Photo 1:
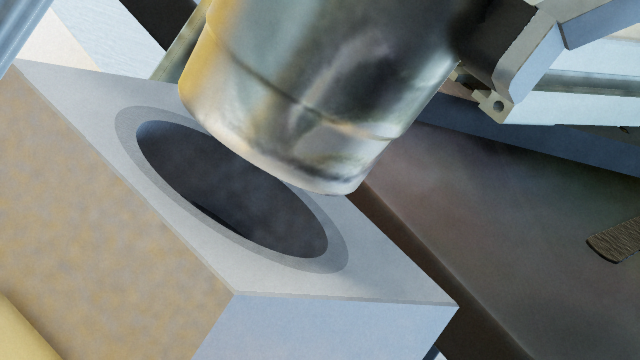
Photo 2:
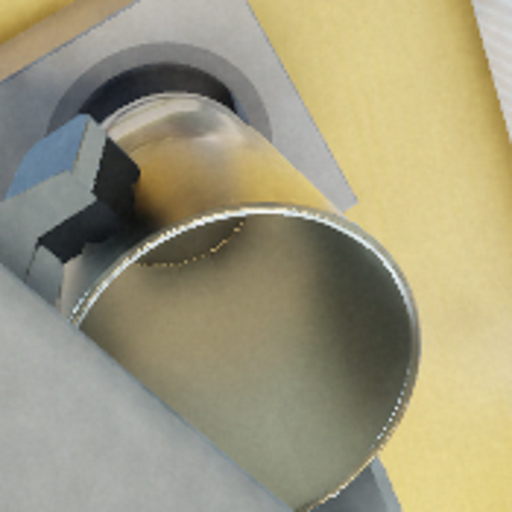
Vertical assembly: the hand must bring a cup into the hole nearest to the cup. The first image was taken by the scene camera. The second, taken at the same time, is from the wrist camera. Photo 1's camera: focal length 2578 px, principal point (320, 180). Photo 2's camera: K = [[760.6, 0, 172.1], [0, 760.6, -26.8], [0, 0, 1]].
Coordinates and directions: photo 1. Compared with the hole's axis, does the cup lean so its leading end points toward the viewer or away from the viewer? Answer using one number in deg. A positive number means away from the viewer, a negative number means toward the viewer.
-2
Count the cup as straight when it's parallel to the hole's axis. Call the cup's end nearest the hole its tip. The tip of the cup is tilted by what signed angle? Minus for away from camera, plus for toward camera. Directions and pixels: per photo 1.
+2°
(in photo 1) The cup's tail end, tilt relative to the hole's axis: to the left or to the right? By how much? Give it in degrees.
Left, 2 degrees
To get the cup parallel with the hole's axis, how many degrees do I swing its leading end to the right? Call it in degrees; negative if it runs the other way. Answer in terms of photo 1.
-2
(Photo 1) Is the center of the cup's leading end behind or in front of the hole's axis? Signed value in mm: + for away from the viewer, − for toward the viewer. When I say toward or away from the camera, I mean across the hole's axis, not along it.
0.5
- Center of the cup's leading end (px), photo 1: (263, 140)
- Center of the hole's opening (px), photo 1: (232, 188)
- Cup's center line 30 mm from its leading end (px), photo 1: (330, 32)
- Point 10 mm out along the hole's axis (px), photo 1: (255, 153)
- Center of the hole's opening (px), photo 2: (160, 154)
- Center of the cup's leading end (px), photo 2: (168, 177)
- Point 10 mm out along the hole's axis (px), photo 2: (166, 170)
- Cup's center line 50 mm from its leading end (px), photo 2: (213, 300)
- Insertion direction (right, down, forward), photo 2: [-0.17, -0.17, 0.97]
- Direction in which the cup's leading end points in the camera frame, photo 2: [-0.18, -0.21, 0.96]
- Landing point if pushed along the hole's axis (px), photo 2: (159, 156)
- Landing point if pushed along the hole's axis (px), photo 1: (233, 187)
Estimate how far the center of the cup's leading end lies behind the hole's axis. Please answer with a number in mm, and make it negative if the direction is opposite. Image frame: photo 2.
0.4
